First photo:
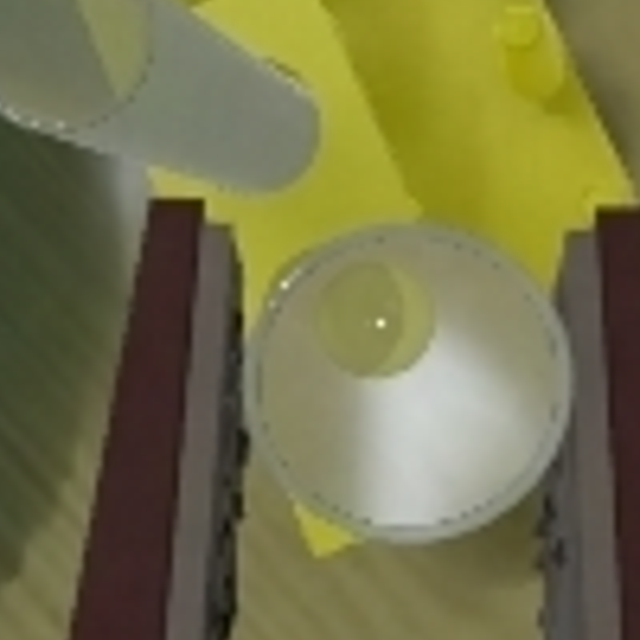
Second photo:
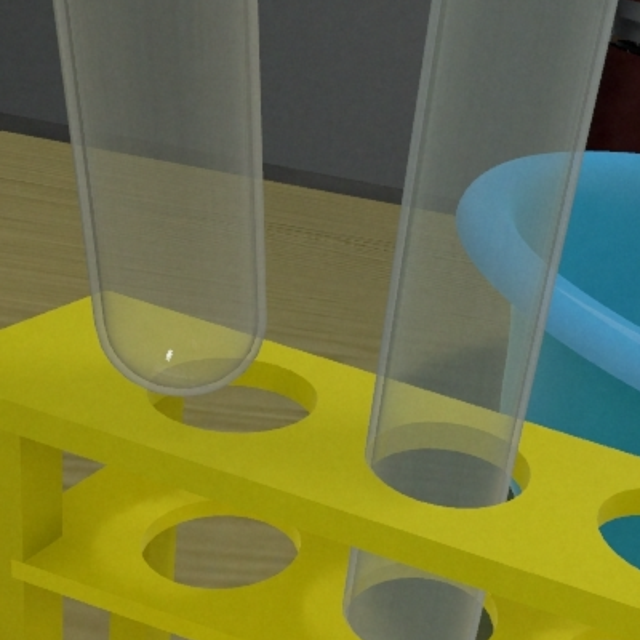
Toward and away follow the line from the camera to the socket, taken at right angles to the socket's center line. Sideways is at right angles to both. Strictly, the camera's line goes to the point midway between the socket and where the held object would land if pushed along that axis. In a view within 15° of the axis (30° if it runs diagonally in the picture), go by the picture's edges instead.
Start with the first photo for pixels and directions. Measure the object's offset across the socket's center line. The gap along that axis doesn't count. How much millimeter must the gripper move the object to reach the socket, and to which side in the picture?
7 mm to the left

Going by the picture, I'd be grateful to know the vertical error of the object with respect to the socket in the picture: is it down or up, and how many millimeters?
Down, 1 mm

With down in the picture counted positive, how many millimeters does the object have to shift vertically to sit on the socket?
-1 mm

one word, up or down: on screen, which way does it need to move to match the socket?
up

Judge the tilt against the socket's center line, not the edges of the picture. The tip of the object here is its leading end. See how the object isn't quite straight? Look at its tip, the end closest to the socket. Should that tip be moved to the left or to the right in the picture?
Right
